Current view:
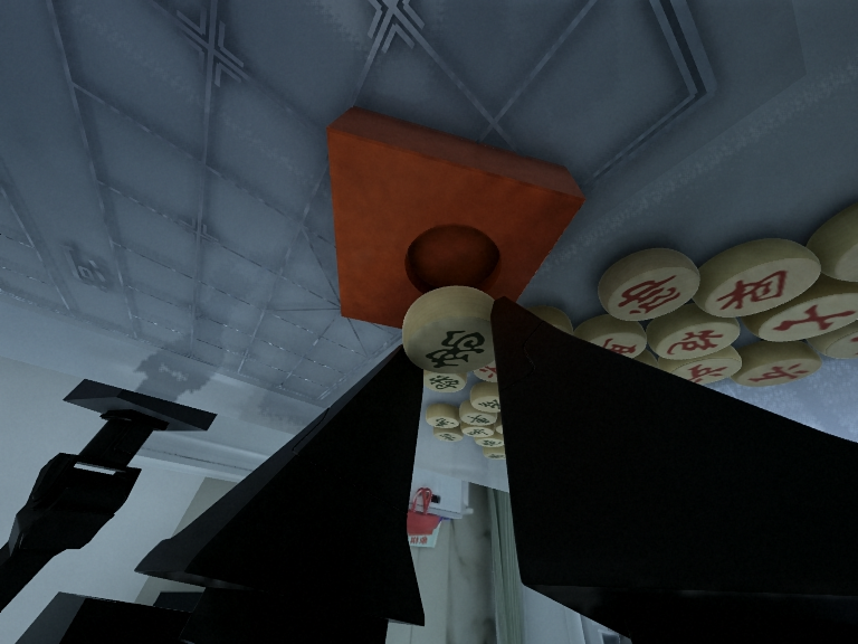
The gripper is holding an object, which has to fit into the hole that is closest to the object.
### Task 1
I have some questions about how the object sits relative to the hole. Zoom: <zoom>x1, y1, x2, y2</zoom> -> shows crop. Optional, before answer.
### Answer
<zoom>360, 150, 580, 370</zoom>
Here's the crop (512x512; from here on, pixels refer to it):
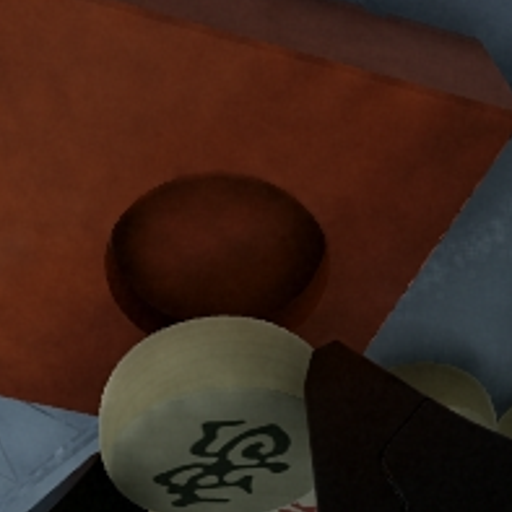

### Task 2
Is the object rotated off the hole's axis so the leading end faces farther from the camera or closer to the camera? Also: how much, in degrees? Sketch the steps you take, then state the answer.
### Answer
If it were straight, the object would be seen about 49° from end-on
It's seen about 49° from end-on
Its rear end leans 49 - 49 = 0°
Answer: 0 deg

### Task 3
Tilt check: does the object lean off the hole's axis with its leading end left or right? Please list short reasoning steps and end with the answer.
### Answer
Leading end at (215, 395)
10 mm back along its center line: (220, 446)
If it were straight, that would be at (212, 446)
The difference has a component of 8.5 px right
At about 6.73 px/mm, that's 8.5 / 6.73 = 1.3 mm
Its rear end leans asin(1.3 / 10) = 7° that way, so its leading end points left
Answer: left

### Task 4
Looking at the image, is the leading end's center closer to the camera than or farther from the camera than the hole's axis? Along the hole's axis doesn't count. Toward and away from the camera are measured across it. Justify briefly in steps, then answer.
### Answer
Leading end at (215, 395), hole at (214, 276)
Gap along the axis ≈ 18.3 mm
Pushed straight in, it lands at (219, 318)
Its miss has a component of 42.3 px farther from the camera
Scale that way ≈ 4.47 px/mm
Offset = 42.3 / 4.47 = 9.5 mm
Answer: farther
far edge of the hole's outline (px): (210, 354)
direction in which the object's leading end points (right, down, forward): [-0.03, -0.75, 0.66]
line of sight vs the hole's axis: 38 deg
